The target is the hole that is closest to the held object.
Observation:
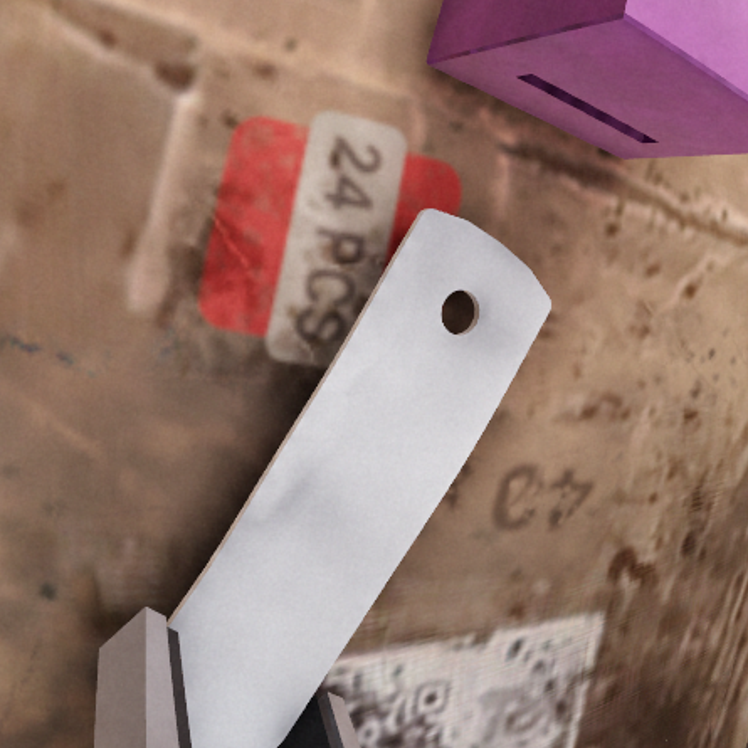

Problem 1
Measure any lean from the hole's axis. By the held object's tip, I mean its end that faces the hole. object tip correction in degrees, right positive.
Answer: -14
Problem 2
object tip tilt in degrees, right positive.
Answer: 14
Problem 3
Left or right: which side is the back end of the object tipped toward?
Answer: Left
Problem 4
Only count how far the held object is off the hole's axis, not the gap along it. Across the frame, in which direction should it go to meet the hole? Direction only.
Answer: right
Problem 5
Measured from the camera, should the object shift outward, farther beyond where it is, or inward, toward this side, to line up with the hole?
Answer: Outward
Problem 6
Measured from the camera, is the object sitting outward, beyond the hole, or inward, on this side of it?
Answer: Inward
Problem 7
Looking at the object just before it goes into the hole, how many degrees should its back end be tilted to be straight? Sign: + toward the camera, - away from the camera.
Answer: -11°
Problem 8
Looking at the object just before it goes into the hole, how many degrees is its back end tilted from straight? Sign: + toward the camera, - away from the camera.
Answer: +11°
